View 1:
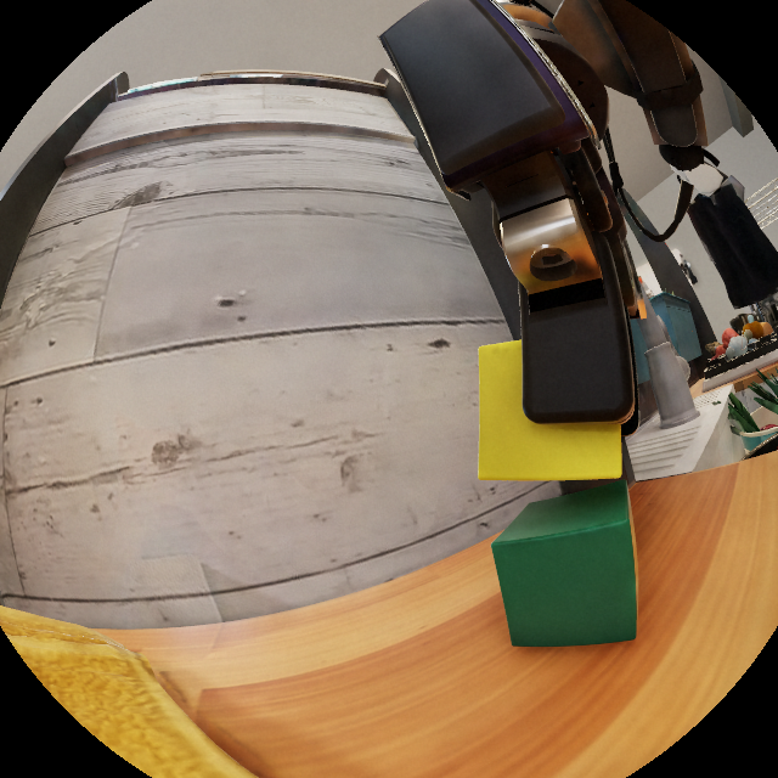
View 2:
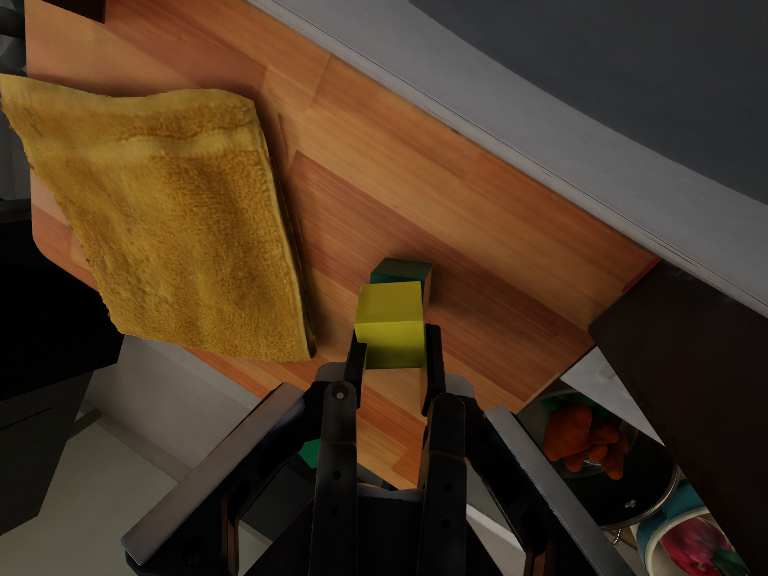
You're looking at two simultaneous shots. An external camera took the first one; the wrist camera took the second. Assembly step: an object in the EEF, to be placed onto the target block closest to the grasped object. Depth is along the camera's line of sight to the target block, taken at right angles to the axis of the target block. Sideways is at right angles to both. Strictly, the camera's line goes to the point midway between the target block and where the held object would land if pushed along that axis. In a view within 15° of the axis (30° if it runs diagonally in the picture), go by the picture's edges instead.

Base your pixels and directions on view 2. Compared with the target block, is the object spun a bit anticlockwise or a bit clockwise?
anticlockwise

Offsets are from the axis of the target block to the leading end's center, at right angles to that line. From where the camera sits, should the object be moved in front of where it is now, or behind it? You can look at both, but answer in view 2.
behind

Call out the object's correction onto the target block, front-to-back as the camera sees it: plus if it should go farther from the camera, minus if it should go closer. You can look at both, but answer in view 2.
+1.7 mm

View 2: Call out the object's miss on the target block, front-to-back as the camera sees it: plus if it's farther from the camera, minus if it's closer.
-1.7 mm

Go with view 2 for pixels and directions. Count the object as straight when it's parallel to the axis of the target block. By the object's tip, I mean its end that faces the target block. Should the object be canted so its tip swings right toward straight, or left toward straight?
Right

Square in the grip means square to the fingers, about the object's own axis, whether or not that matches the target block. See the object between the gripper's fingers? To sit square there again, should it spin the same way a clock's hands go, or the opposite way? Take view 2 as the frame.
It should spin the same way as a clock's hands, by 11°.

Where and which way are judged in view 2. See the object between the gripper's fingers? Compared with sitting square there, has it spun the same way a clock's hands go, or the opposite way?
It has spun the opposite way to a clock's hands, by 11°.

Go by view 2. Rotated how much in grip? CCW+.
+11°

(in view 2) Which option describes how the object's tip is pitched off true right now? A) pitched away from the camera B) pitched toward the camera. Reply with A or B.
B

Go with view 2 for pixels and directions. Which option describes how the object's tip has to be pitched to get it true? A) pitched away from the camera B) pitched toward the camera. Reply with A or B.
A
